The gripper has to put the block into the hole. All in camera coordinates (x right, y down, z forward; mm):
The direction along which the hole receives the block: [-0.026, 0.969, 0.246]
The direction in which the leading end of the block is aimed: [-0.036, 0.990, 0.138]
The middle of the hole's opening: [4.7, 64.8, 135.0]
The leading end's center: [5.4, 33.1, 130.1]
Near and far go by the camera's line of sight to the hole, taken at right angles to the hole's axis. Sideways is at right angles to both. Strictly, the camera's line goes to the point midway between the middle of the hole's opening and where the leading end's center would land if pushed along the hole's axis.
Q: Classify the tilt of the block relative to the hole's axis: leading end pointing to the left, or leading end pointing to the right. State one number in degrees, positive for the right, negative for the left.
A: -0.2
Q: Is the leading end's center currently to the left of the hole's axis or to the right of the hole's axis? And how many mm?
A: 0 mm
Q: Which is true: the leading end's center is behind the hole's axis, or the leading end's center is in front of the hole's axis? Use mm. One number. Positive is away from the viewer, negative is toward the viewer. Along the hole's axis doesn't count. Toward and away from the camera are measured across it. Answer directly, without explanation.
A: +3
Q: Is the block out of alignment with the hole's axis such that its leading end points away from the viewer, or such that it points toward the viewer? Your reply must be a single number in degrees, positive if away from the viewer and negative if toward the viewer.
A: -6.4
